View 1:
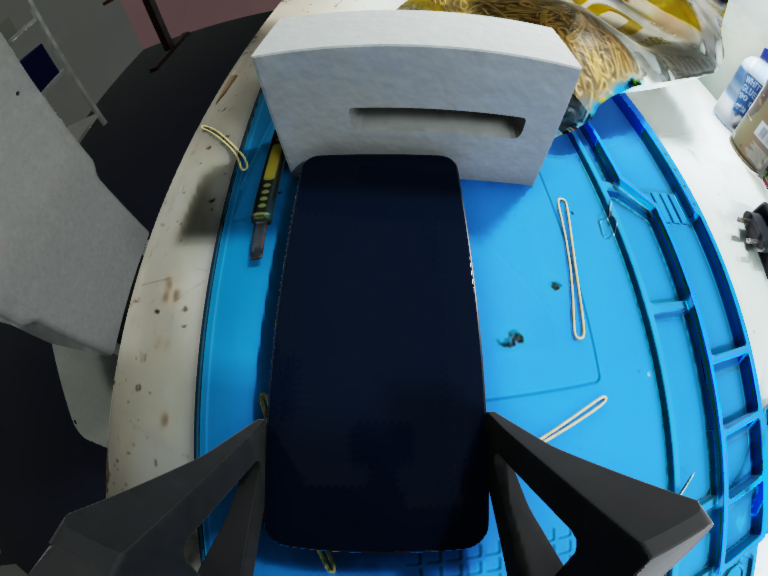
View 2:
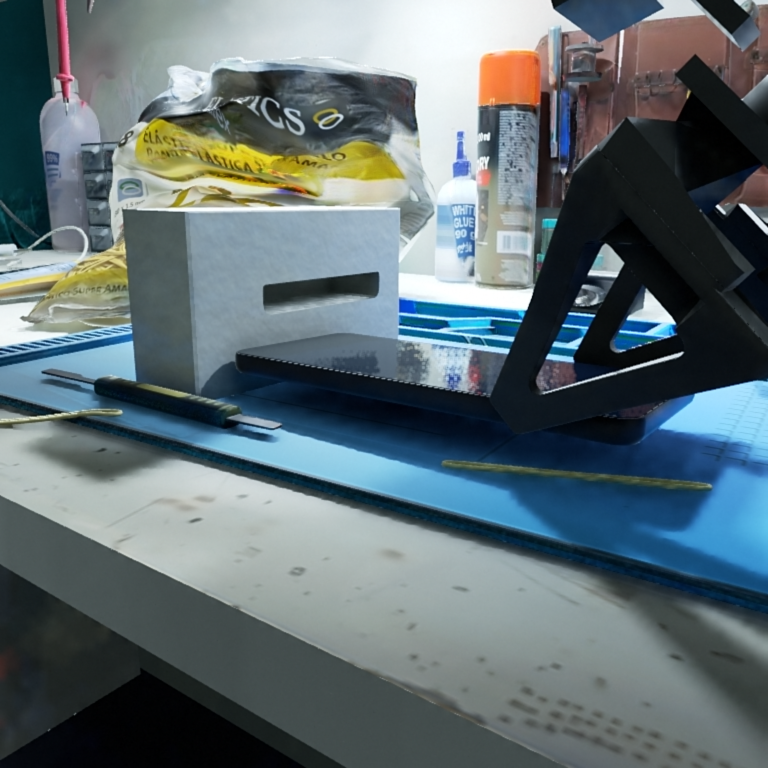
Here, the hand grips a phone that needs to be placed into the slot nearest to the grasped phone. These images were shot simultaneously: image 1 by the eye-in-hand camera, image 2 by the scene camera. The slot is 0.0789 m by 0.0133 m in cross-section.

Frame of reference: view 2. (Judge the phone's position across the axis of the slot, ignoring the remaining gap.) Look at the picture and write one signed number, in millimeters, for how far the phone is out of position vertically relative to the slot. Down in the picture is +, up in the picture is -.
+28.7 mm
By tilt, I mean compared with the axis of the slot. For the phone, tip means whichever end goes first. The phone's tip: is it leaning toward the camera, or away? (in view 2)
toward
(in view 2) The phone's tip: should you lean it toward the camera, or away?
away
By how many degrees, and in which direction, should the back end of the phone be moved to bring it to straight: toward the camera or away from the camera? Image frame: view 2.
3°, toward the camera
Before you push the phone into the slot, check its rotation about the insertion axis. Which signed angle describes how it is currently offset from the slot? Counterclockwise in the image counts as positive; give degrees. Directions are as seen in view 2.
-2°
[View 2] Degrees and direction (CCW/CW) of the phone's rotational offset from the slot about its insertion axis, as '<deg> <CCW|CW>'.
2 CW
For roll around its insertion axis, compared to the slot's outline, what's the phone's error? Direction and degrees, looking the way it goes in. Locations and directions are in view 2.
Clockwise 2°
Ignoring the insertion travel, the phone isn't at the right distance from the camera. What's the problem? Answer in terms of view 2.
It's too close to the camera.
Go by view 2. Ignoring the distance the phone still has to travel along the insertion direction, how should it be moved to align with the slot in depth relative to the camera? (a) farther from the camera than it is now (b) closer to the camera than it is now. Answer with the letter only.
a
